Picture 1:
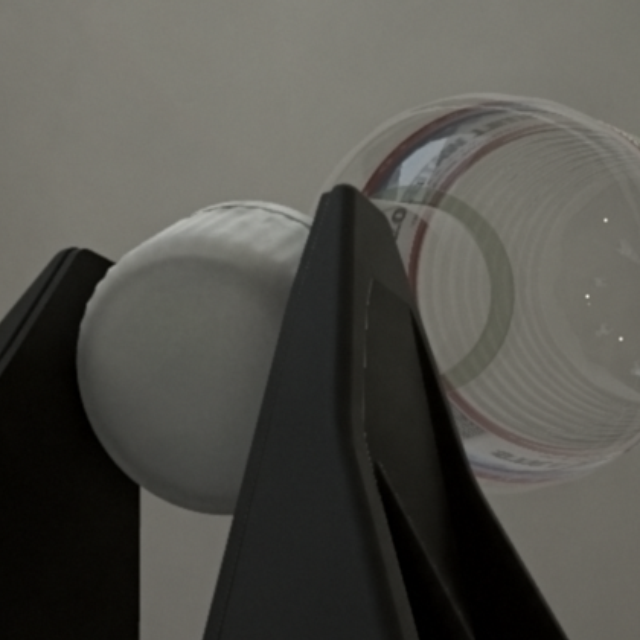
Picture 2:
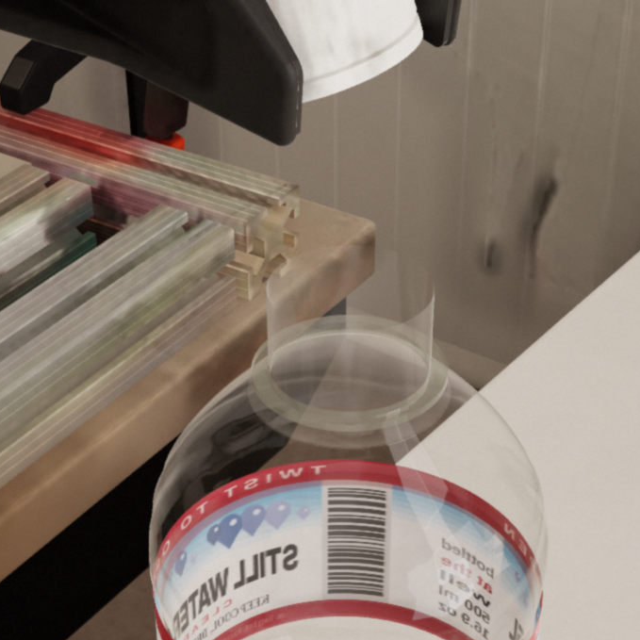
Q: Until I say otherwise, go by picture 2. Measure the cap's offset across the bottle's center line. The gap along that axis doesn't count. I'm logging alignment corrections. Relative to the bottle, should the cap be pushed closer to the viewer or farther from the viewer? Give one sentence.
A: It should be pushed closer to the viewer.

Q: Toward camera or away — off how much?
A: 2 mm away from the camera.

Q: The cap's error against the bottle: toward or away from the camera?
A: Away

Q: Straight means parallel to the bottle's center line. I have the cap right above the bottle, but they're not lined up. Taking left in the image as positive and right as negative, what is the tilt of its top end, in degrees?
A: 17°

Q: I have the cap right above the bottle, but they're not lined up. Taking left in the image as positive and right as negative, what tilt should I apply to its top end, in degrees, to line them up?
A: -17°

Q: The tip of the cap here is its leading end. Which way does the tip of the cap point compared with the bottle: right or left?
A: Right

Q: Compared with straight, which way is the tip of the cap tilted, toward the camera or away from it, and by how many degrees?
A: Toward the camera, 6°

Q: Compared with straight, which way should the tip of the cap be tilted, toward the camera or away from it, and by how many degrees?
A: Away from the camera, 6°

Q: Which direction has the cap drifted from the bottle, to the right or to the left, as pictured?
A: It has drifted to the left.

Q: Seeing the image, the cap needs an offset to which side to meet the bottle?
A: The right
